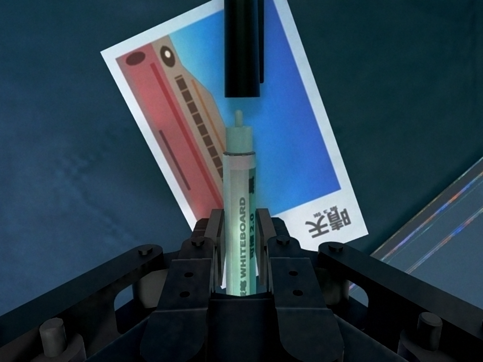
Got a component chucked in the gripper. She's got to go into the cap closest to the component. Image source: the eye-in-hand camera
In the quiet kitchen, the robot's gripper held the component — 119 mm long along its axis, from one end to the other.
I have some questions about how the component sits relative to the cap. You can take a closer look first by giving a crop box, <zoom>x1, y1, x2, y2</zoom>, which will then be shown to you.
<zoom>170, 90, 290, 210</zoom>
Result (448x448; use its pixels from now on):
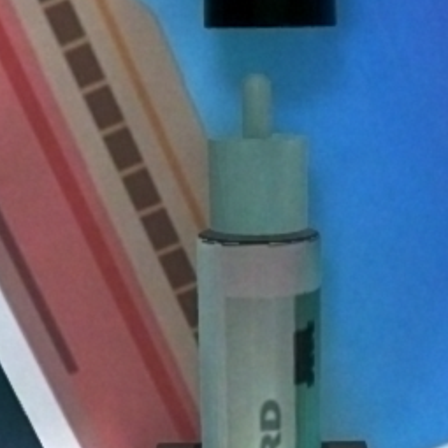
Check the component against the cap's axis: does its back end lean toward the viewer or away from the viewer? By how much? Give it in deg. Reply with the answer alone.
0.6° toward
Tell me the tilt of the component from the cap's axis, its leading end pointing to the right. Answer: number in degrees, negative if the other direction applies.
0.3
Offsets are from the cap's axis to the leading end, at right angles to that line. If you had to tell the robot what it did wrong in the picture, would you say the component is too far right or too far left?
I'd say it's too far left.
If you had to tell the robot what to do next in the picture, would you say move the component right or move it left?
I'd say move it right.
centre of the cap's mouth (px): [270, 27]
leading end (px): [256, 72]
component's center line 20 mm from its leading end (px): [258, 233]
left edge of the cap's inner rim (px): [213, 28]
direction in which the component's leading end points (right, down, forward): [-0.01, -0.97, -0.25]
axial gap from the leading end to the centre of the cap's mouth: 5.4 mm
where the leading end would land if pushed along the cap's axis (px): [255, 28]
